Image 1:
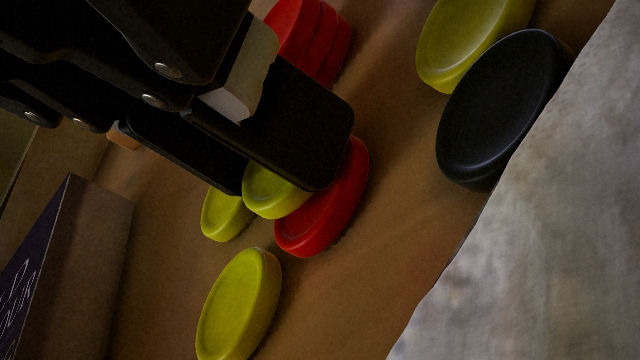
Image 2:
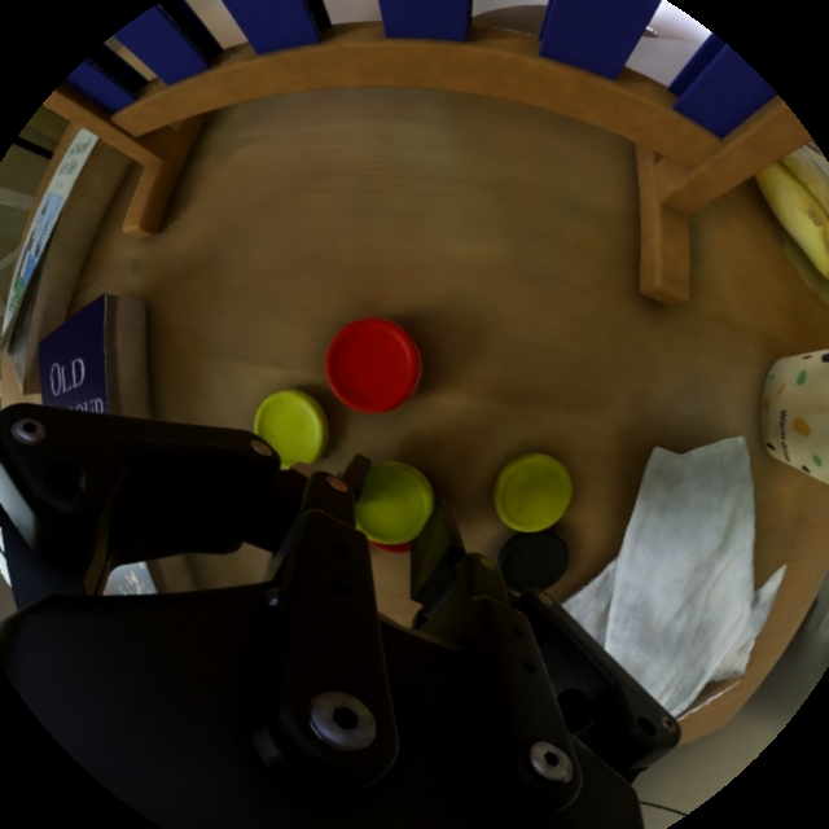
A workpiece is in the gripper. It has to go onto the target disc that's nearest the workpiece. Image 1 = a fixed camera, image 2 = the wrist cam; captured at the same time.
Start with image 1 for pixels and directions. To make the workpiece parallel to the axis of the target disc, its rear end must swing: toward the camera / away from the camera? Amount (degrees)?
away, 4.8°
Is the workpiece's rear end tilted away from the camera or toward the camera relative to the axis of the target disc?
toward
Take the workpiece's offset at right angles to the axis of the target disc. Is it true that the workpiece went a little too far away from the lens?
Yes
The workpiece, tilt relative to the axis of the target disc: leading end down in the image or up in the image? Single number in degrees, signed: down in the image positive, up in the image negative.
4.1
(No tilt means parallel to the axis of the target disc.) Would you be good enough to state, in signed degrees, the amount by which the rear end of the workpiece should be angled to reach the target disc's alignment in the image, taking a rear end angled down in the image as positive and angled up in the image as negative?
+4.1°
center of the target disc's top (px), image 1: (310, 188)
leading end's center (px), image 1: (299, 162)
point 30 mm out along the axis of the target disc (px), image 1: (201, 129)
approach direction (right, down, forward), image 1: [0.80, 0.44, 0.40]
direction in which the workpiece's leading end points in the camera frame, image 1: [0.73, 0.48, 0.48]
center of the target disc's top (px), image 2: (396, 518)
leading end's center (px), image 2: (391, 501)
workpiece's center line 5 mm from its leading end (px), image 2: (391, 506)
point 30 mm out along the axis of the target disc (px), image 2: (384, 557)
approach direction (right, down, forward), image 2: [0.07, -0.11, 0.99]
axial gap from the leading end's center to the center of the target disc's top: 2.5 mm
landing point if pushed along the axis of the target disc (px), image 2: (392, 499)
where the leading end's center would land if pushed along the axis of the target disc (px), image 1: (307, 167)
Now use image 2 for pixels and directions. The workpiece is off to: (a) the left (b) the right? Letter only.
a
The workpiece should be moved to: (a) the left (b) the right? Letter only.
b
